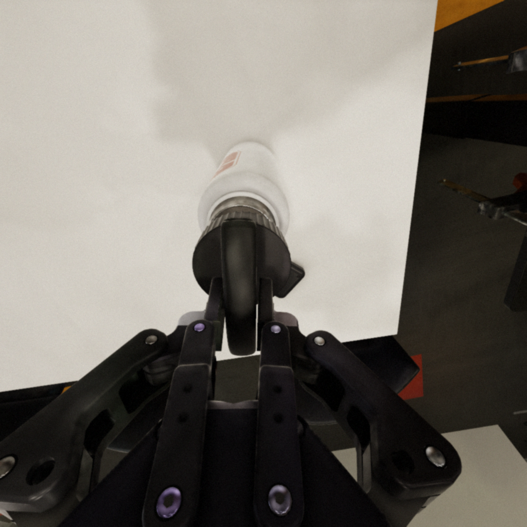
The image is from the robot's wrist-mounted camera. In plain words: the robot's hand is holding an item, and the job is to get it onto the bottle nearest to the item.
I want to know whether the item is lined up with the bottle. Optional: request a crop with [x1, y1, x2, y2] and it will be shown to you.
[140, 140, 360, 360]
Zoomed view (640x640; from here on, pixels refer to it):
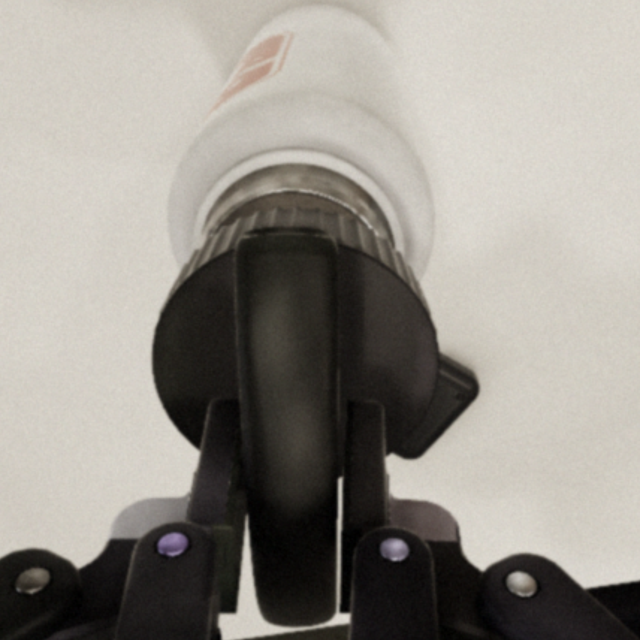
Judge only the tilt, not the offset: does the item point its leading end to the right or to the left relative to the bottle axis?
Left
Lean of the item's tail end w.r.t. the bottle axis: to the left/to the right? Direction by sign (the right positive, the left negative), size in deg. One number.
2
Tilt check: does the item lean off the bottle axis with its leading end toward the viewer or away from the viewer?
Away
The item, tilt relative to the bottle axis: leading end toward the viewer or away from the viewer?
Away
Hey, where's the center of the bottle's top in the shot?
[295, 281]
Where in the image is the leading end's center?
[299, 329]
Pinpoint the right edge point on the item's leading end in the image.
[424, 343]
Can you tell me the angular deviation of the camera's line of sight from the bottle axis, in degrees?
28 degrees
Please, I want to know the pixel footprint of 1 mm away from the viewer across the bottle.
3.0
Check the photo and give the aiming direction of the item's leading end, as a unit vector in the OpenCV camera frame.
[-0.05, -0.51, 0.86]
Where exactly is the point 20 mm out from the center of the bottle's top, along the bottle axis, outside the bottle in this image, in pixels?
[290, 314]
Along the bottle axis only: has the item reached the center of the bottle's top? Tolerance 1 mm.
No
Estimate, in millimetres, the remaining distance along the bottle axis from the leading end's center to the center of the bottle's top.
26.8 mm
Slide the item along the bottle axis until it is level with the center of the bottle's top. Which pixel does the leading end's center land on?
[304, 282]
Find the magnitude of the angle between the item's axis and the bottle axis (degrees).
4 degrees
